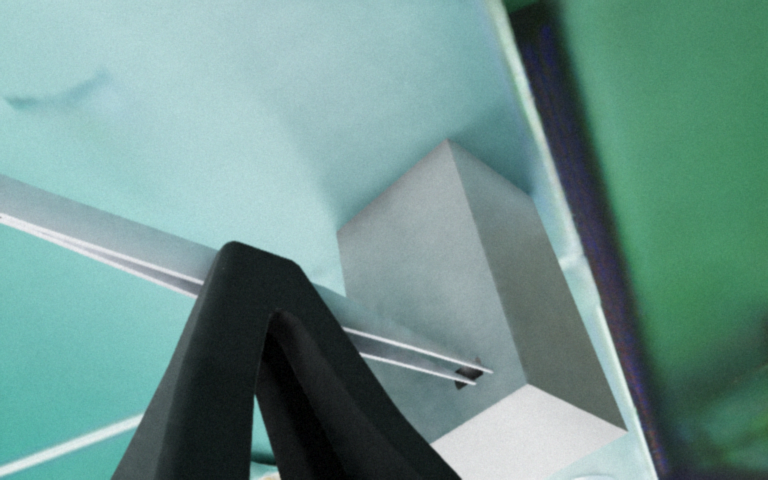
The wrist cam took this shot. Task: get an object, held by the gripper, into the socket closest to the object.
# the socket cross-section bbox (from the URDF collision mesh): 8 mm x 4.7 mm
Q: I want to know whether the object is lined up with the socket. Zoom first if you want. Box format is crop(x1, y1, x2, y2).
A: crop(360, 250, 580, 470)
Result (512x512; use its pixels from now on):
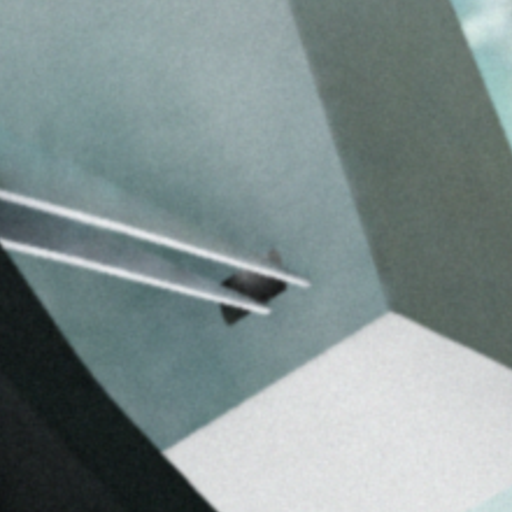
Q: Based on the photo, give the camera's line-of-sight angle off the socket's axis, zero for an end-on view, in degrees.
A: 44
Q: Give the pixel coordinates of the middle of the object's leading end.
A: [287, 296]
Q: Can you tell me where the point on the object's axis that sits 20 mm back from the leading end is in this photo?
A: [128, 236]
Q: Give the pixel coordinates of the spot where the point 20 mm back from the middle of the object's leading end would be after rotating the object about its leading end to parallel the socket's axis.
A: [138, 227]
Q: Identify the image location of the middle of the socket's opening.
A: [251, 287]
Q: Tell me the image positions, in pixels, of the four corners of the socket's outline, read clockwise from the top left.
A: [215, 287], [277, 245], [289, 287], [226, 328]
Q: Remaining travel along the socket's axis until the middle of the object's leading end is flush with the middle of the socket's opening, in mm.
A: 2.9 mm
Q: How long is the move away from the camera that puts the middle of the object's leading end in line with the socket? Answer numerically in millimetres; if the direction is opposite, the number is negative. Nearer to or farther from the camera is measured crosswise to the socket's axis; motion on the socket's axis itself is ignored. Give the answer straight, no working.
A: 7.4
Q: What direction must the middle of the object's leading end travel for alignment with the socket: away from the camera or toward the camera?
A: Away
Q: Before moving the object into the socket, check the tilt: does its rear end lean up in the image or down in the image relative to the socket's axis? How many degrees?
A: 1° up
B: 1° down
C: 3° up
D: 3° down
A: D
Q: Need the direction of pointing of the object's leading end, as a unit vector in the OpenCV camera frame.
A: [0.74, 0.35, 0.57]
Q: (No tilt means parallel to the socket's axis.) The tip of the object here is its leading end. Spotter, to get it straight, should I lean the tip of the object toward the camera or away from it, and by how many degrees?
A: Away from the camera, 2°
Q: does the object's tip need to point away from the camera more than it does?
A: yes
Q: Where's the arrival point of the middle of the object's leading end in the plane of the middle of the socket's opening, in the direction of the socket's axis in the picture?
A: [307, 305]
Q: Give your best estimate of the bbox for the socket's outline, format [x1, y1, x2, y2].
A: [215, 245, 289, 328]
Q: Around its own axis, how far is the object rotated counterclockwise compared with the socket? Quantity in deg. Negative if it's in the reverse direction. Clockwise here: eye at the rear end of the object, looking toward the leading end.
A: -2
